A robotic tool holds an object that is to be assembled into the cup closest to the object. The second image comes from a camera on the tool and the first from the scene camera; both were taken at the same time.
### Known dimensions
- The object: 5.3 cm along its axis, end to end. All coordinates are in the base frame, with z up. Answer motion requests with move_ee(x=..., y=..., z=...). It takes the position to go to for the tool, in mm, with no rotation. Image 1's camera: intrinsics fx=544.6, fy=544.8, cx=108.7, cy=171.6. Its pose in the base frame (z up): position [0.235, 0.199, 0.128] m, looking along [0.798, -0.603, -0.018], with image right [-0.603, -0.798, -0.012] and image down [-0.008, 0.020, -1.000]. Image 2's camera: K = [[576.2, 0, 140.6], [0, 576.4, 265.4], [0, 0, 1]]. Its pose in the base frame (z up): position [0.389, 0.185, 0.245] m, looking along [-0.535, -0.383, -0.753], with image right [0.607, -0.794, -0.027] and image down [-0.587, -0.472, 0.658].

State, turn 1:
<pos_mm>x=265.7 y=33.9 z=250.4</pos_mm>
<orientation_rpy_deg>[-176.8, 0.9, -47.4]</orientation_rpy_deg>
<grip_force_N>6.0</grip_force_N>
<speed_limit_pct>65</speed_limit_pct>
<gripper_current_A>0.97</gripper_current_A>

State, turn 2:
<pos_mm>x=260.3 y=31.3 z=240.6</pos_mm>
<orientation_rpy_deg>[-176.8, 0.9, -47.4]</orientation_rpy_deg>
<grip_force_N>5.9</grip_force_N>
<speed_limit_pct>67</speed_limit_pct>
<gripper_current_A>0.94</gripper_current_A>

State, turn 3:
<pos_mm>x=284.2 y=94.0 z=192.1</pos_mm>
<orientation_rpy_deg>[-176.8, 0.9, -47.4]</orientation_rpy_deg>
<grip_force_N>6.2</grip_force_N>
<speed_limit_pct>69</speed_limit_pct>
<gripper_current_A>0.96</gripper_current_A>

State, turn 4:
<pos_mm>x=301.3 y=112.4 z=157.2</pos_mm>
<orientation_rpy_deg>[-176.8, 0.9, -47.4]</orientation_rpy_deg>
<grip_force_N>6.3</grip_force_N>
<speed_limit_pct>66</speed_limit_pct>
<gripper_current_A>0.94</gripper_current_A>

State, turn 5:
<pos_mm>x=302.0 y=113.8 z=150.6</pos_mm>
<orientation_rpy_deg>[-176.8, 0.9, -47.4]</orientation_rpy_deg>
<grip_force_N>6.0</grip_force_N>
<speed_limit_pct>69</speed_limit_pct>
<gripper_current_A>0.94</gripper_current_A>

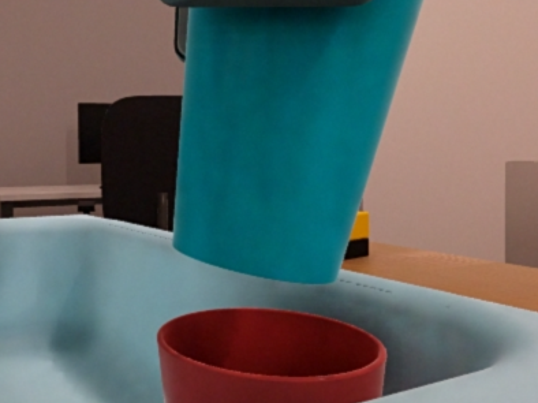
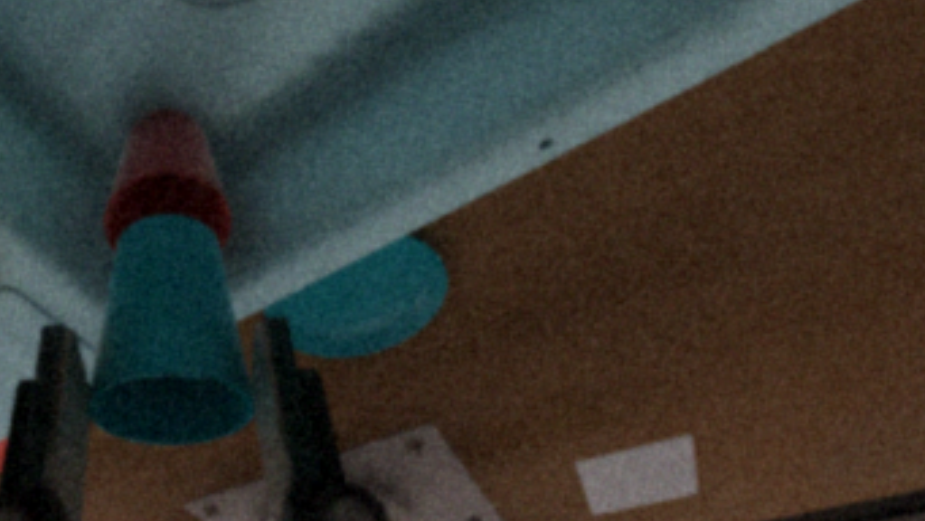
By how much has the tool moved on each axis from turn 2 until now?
x=41.7 y=82.5 z=-90.0

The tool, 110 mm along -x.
move_ee(x=192.0, y=113.8, z=150.6)
